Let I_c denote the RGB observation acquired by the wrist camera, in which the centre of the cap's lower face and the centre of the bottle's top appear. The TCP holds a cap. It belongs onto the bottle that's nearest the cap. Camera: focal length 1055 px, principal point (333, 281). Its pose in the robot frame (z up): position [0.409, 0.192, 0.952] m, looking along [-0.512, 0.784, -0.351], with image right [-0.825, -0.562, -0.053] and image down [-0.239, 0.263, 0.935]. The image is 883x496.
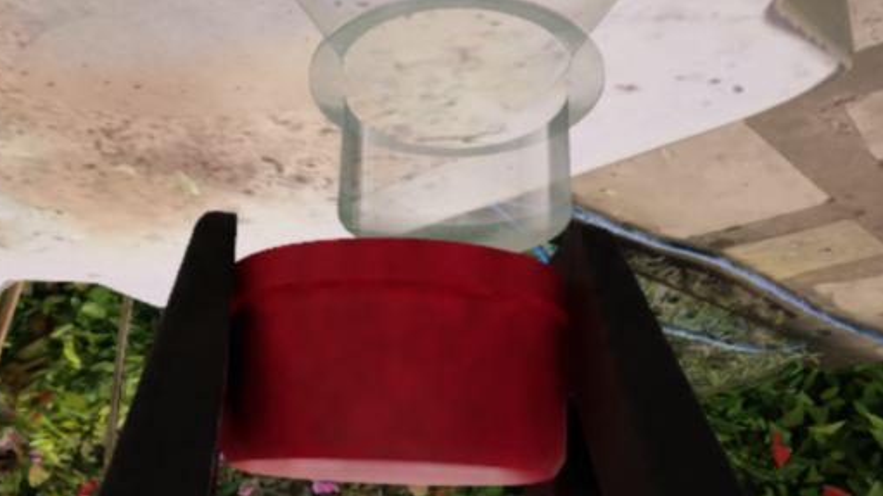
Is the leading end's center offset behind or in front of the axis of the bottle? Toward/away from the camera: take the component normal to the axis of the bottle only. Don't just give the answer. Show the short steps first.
Leading end at (395, 284), bottle at (453, 217)
Gap along the axis ≈ 11.8 mm
Pushed straight on, it lands at (398, 172)
Its miss has a component of 43.2 px toward the viewer
Scale that way ≈ 4.16 px/mm
Offset = 43.2 / 4.16 = 10.4 mm
=> In front
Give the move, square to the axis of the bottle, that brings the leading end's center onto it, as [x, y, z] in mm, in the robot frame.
[-10.9, 4.6, 0.0]
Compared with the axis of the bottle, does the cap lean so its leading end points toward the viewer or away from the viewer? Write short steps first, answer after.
If it were straight, the cap would be seen about 69° from end-on
It's seen about 76° from end-on
Its back end leans 76 - 69 = 7° away from the viewer, so its leading end points toward the viewer
=> Toward
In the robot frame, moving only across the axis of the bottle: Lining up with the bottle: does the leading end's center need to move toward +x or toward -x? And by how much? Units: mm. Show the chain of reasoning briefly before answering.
Move to the right ≈ 5.7 mm, along [-0.78, -0.62, 0.00]
Move away from the viewer ≈ 10.4 mm, along [-0.62, 0.78, 0.00]
x: 5.7 × -0.78 + 10.4 × -0.62 = -10.9 mm
=> 10.9 mm -x
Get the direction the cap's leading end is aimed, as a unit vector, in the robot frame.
[0.08, -0.09, -0.99]
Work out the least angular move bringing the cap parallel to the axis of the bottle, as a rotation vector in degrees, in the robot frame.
[5, 4, 0]
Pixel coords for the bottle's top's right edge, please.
(571, 219)
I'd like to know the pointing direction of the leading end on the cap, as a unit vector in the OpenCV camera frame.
[0.04, -0.97, 0.24]
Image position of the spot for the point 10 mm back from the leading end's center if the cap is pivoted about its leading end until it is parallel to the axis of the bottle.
(391, 386)
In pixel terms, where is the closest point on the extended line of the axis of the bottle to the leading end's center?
(451, 320)
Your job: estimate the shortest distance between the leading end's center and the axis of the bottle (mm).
11.9
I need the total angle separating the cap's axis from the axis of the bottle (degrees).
7
